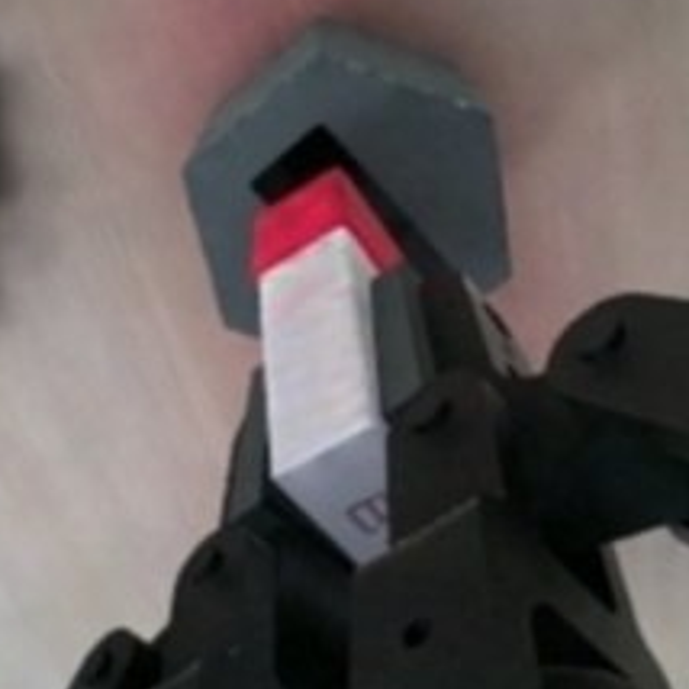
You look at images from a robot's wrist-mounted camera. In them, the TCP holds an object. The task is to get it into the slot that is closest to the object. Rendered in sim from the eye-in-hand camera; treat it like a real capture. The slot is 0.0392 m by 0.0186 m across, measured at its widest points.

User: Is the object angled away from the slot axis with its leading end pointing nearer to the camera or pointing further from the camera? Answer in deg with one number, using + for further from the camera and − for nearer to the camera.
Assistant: -3

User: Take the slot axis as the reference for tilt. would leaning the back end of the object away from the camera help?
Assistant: no
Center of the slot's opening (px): [351, 225]
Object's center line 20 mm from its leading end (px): [365, 332]
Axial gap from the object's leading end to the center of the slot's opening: 15 mm
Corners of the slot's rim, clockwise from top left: [246, 184], [320, 120], [452, 266], [379, 321]

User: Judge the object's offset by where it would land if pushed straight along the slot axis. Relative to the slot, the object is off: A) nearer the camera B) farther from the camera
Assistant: B

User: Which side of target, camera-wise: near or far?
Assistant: Far.
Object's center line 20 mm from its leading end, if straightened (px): [359, 325]
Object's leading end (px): [355, 272]
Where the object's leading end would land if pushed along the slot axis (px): [353, 240]
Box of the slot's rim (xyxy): [246, 120, 452, 321]
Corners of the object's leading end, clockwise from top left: [253, 217], [339, 163], [449, 323], [369, 367]

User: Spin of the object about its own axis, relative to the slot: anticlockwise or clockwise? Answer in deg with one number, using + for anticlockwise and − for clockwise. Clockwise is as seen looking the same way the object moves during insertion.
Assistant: -8

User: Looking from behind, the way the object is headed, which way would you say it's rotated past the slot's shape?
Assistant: Clockwise.

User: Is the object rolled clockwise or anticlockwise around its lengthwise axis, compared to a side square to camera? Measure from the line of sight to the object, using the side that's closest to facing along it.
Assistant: Anticlockwise
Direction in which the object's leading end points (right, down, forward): [-0.10, -0.56, 0.82]
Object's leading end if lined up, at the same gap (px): [354, 257]

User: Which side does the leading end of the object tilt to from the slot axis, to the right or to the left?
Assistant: Left

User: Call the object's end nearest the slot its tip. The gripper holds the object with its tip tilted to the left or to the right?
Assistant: The tip is tilted to the left.
